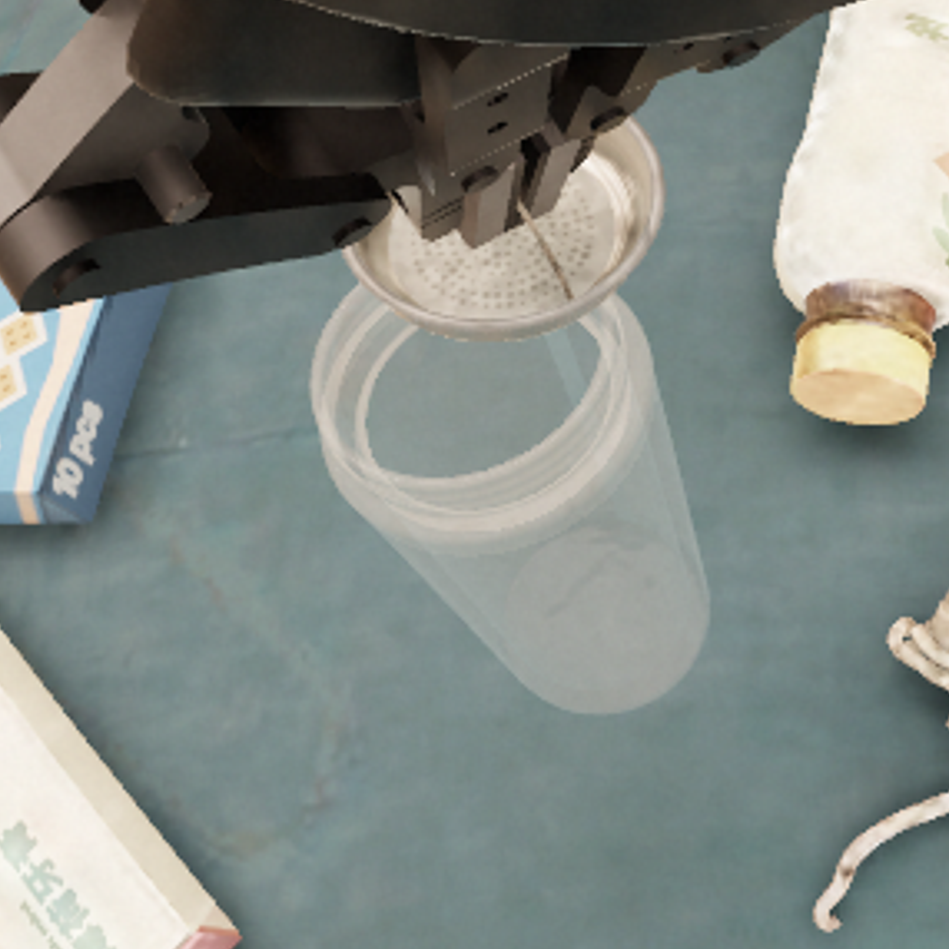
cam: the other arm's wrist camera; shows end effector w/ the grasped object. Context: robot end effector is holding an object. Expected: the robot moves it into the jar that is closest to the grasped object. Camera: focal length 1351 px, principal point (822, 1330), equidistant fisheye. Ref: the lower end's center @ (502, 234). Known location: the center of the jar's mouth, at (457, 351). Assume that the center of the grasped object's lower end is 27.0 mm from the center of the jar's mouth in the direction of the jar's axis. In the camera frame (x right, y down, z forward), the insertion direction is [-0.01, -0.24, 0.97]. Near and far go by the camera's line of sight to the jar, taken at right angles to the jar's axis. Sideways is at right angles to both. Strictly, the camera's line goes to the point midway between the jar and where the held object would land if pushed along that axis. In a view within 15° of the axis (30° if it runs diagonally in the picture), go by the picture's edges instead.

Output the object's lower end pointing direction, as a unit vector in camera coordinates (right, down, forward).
[-0.19, -0.31, 0.93]
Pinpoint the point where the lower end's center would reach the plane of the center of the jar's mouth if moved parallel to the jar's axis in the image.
(531, 305)
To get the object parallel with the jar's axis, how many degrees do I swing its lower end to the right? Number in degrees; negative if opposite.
8
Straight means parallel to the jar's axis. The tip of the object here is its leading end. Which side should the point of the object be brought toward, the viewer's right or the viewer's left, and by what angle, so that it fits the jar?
The viewer's right, 8°
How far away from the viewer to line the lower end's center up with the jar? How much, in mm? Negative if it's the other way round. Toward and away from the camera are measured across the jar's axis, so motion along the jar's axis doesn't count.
-2.6
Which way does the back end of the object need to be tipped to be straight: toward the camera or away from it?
The back end needs to be tipped away from the camera.
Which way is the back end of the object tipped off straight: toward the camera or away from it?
The back end is tipped toward the camera.
